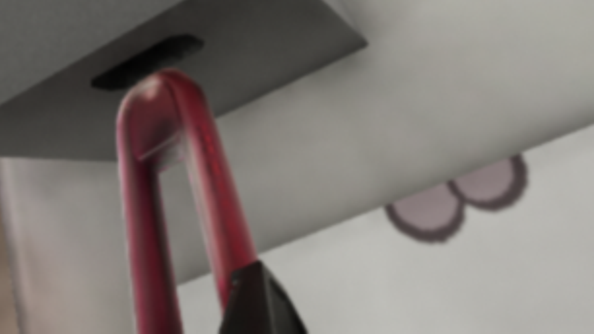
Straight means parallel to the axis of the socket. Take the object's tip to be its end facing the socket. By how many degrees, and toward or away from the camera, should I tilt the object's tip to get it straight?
19 degrees, toward the camera.
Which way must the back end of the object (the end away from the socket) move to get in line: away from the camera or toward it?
Away from the camera
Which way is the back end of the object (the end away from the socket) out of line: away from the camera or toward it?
Toward it
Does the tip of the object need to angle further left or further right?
Further left
